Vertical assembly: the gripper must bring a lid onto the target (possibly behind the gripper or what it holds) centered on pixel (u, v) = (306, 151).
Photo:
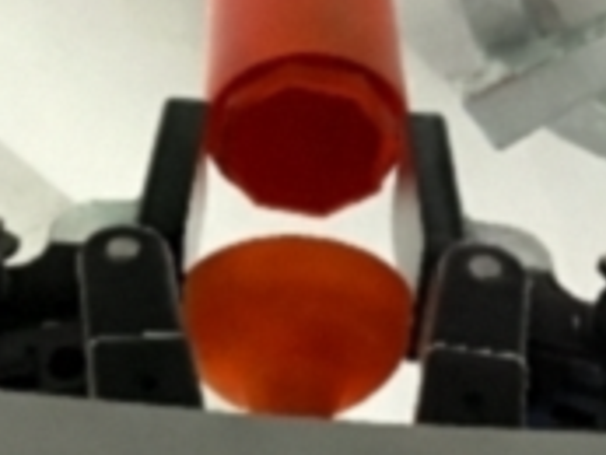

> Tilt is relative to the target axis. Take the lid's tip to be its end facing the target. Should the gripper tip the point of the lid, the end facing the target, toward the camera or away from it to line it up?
Away from it
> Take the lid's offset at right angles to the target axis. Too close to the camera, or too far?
Too far.
